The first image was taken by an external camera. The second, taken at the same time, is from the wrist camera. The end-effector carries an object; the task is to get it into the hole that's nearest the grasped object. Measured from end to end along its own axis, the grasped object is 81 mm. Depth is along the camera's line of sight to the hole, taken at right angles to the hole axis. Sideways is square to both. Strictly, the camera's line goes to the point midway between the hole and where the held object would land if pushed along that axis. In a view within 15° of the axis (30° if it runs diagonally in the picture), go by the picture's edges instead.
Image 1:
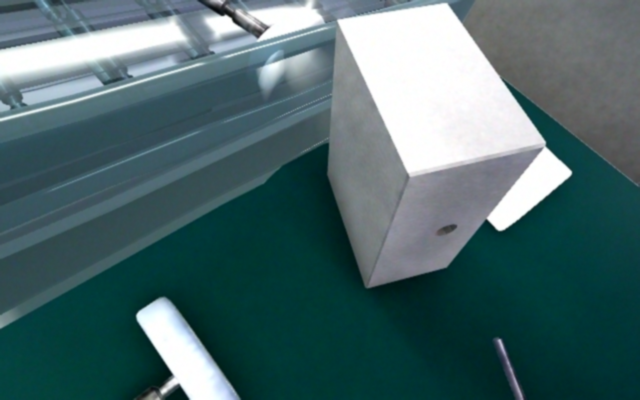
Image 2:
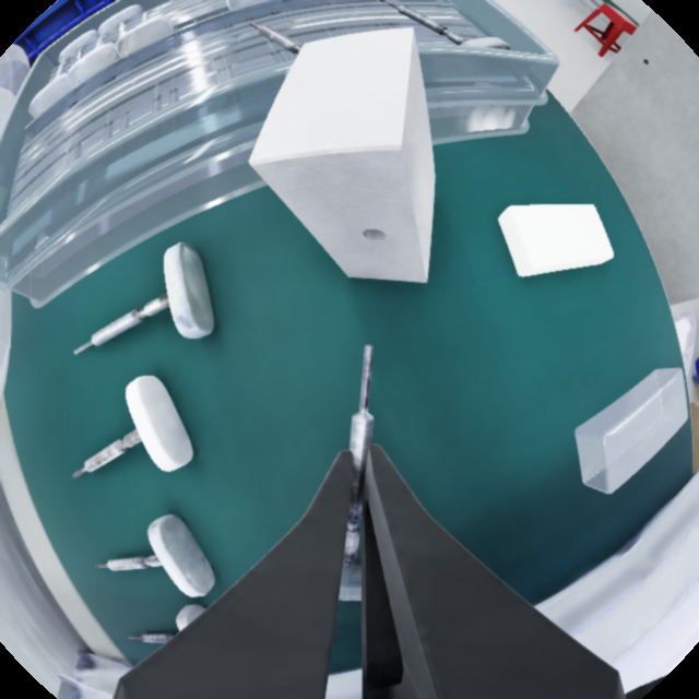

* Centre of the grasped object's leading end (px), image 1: [496, 337]
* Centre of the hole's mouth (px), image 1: [446, 230]
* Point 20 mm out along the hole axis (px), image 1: [479, 301]
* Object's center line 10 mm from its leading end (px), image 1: [513, 380]
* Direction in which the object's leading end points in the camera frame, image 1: [-0.27, -0.91, 0.30]
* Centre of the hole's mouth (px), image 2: [374, 234]
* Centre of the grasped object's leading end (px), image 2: [369, 344]
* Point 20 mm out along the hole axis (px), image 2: [363, 307]
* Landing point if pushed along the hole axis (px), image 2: [384, 242]
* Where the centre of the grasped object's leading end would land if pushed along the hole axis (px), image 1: [447, 235]

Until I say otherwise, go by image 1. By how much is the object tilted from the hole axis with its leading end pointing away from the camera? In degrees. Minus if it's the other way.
-11

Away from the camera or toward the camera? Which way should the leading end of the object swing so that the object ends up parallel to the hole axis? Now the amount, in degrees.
11° away

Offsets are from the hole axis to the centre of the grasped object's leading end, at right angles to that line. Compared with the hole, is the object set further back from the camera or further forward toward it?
Further back

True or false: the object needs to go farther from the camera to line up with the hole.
False

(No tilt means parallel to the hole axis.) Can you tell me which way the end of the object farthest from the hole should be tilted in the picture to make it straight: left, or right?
Right

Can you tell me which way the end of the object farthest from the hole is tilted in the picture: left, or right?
Left
